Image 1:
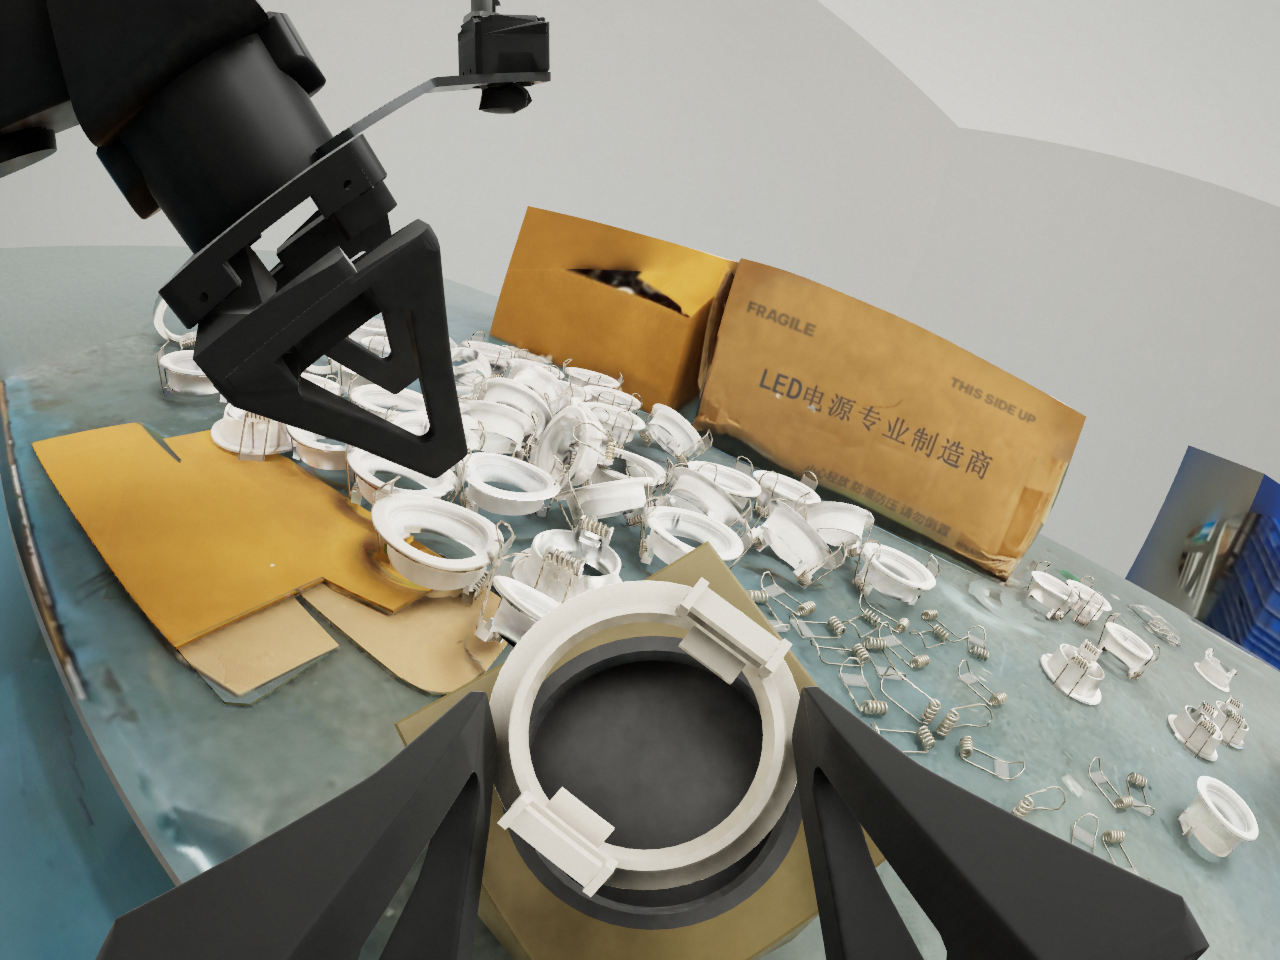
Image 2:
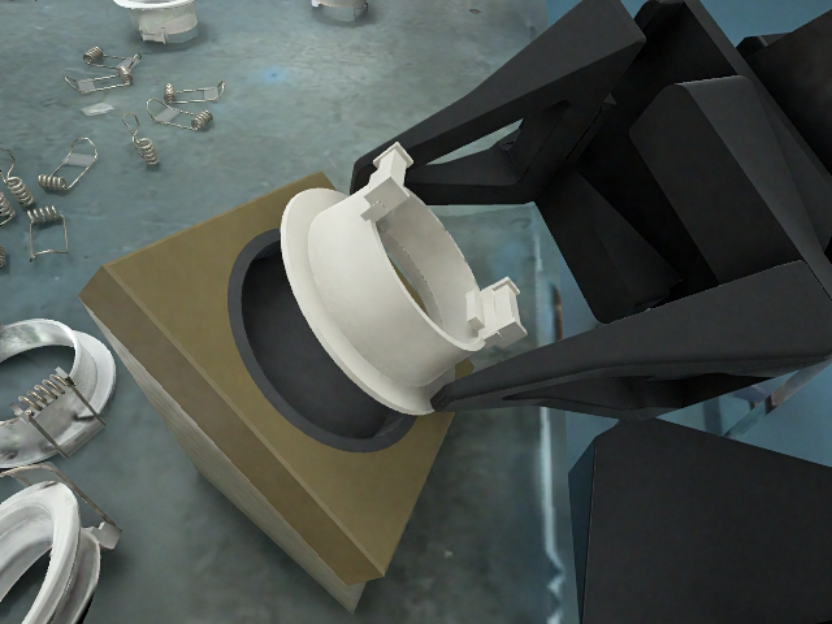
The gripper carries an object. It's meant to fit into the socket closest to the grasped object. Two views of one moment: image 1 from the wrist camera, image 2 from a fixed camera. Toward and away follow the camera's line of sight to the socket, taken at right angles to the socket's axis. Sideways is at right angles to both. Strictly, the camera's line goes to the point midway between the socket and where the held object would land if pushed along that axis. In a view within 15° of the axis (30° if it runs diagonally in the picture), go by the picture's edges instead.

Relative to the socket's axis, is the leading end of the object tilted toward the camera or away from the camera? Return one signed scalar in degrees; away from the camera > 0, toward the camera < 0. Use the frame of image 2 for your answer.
-7
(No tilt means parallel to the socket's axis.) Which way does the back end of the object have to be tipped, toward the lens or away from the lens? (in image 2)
Toward the lens
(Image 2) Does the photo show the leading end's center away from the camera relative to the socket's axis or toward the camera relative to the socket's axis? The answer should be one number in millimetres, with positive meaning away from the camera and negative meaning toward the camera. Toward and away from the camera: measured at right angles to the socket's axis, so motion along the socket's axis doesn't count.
-8
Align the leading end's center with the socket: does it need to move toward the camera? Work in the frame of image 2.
no
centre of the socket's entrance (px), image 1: (653, 781)
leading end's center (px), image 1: (645, 735)
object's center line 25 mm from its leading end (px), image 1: (648, 738)
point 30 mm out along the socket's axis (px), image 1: (654, 777)
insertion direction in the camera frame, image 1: [0.02, 0.50, 0.87]
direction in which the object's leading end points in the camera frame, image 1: [-0.01, 0.39, 0.92]
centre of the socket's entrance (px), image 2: (340, 331)
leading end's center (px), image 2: (376, 298)
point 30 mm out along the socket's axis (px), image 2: (416, 281)
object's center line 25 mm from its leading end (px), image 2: (458, 246)
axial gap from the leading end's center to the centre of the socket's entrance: 23 mm
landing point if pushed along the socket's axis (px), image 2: (319, 337)
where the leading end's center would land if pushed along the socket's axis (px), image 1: (646, 745)
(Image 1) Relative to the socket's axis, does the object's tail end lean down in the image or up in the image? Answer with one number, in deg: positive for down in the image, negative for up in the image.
+7
